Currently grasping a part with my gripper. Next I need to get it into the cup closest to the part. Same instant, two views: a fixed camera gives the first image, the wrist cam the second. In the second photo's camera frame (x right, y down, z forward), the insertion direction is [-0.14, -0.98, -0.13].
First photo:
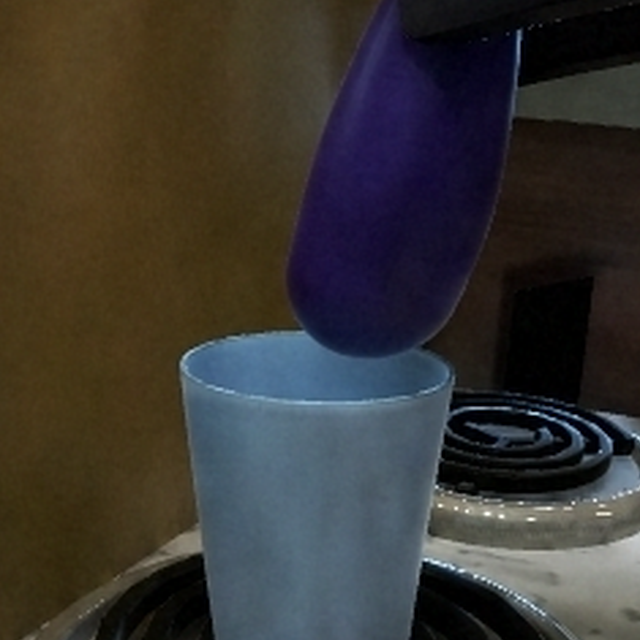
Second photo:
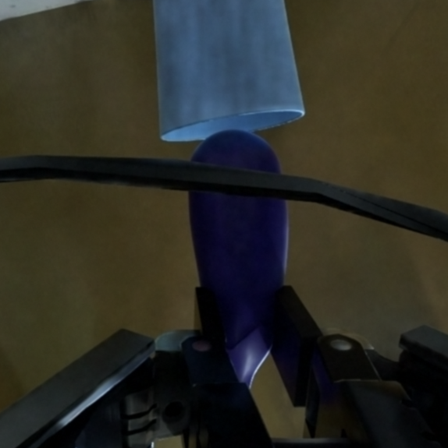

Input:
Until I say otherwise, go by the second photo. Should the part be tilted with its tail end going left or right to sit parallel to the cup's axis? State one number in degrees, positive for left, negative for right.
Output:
-2

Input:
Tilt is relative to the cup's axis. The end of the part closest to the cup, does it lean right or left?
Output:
It leans right.

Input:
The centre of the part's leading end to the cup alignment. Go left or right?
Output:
right

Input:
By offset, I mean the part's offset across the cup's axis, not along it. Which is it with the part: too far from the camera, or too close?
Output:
Too close to the camera, 6 mm.

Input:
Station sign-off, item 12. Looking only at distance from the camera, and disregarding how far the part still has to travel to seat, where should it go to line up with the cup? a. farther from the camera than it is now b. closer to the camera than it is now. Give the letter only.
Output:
a

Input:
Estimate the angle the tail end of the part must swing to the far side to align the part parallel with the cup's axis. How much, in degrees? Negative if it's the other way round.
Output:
12

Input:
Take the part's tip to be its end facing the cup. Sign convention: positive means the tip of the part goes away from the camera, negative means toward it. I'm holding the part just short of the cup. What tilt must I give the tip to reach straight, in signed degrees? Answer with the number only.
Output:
-12
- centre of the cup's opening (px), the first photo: (318, 361)
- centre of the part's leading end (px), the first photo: (350, 354)
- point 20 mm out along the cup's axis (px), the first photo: (323, 248)
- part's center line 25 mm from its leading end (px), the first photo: (388, 215)
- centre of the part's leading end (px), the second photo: (228, 131)
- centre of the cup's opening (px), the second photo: (230, 127)
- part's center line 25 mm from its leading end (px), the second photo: (235, 205)
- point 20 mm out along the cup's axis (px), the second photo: (237, 185)
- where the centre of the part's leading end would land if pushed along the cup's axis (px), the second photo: (228, 125)
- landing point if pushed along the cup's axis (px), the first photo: (349, 365)

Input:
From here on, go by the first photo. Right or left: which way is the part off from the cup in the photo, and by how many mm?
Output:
Right, 5 mm

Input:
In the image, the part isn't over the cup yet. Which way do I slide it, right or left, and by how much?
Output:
Left, 5 mm
